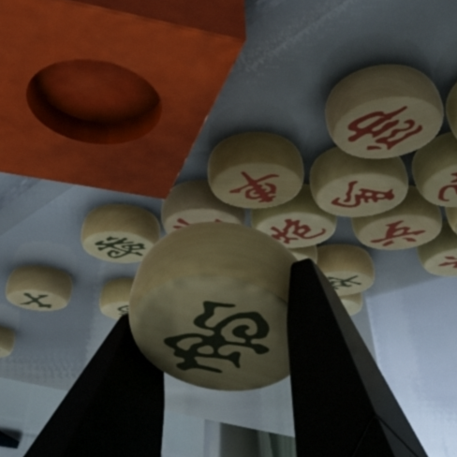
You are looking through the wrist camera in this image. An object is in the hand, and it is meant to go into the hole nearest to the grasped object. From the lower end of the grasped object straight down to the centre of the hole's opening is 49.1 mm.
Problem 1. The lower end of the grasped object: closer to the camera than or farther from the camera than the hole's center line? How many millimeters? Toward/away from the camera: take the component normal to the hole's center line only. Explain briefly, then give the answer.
Leading end at [223, 281], hole at [94, 105]
Gap along the axis ≈ 49.1 mm
Pushed straight in, it lands at [222, 101]
Its miss has a component of 16.0 px closer to the camera
Scale that way ≈ 2.29 px/mm
Offset = 16.0 / 2.29 = 7.0 mm
Answer: closer, 7.0 mm
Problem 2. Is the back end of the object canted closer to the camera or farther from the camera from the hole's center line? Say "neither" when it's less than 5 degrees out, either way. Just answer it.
closer
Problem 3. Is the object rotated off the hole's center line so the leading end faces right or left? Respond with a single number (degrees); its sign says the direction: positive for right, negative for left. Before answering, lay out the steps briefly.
Leading end at [223, 281]
10 mm back along its center line: [219, 322]
If it were straight, that would be at [224, 331]
The difference has a component of 7.0 px left
At about 5.05 px/mm, that's 7.0 / 5.05 = 1.4 mm
Its back end leans asin(1.4 / 10) = 8° that way, so its leading end points right
Answer: 8
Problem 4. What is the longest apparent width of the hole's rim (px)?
137 px
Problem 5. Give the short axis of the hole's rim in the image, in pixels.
83 px
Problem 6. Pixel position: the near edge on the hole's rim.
[92, 59]
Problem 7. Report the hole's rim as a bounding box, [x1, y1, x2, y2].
[26, 59, 161, 144]
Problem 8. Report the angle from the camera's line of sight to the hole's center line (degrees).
52 degrees
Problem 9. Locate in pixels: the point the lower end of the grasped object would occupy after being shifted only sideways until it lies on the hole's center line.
[60, 282]
